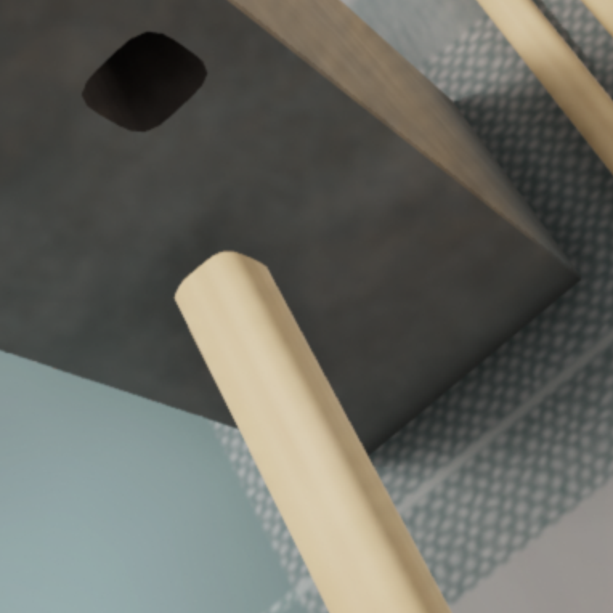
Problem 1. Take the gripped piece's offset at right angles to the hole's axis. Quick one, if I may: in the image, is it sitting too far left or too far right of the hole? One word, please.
left

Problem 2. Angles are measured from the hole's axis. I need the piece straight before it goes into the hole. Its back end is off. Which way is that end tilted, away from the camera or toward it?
Away from the camera.

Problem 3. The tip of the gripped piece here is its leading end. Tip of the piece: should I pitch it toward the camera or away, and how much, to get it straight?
Away, 4°

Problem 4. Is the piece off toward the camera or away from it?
away

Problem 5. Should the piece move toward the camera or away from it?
toward

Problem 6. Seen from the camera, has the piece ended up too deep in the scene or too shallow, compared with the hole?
Too deep
